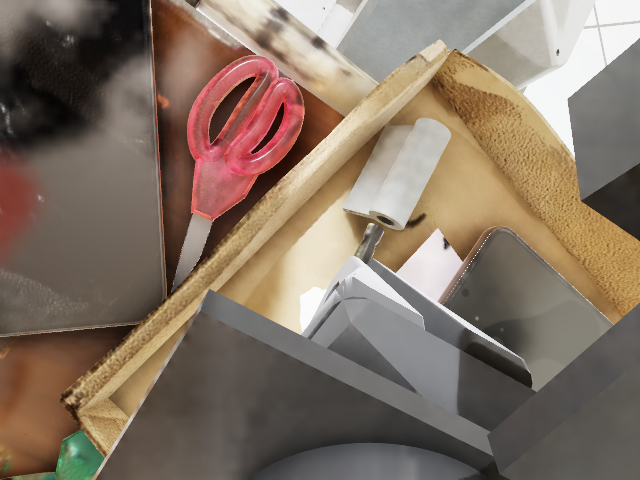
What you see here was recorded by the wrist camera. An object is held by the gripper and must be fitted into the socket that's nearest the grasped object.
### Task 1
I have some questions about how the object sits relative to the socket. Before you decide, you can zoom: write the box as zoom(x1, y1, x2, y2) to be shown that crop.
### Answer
zoom(340, 190, 440, 290)
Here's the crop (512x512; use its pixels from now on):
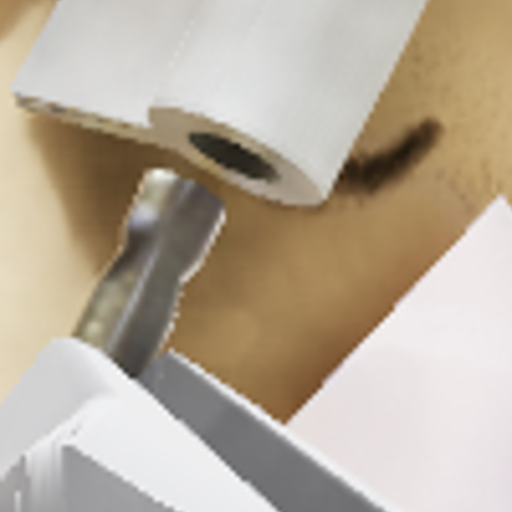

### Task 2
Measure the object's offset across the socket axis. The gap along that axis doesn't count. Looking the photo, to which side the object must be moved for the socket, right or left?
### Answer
Right

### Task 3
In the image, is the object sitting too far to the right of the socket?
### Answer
No

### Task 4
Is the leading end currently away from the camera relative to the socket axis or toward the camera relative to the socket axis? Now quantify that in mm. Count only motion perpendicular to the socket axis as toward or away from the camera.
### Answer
away, 2 mm

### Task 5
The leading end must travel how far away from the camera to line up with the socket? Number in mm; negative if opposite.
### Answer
-2

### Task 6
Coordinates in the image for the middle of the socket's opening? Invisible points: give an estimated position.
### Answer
(233, 157)

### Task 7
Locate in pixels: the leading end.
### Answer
(190, 184)

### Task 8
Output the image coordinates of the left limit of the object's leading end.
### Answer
(151, 164)

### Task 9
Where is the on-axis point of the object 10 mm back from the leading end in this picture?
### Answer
(131, 301)

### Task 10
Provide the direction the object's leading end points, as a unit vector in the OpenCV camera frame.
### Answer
[0.46, -0.87, 0.18]

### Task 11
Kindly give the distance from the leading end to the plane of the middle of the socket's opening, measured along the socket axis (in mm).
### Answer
3 mm

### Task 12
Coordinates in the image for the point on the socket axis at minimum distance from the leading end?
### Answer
(216, 190)

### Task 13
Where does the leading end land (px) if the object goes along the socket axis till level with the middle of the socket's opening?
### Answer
(208, 151)
